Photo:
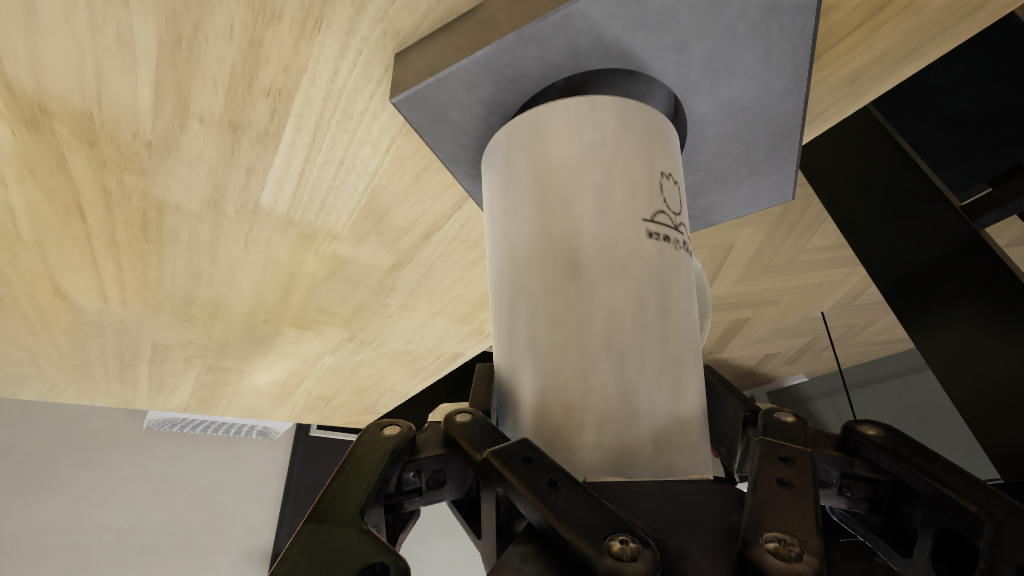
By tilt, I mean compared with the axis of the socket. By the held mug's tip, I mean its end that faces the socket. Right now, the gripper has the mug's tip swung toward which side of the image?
Right
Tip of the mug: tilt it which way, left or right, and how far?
7° to the left
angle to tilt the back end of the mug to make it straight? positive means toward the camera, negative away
+11°
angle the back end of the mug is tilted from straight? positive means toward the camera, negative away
-11°
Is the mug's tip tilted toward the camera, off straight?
Yes.
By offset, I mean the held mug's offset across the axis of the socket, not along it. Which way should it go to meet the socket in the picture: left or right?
Right
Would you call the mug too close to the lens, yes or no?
Yes
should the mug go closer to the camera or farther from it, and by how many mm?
farther from the camera, 8 mm
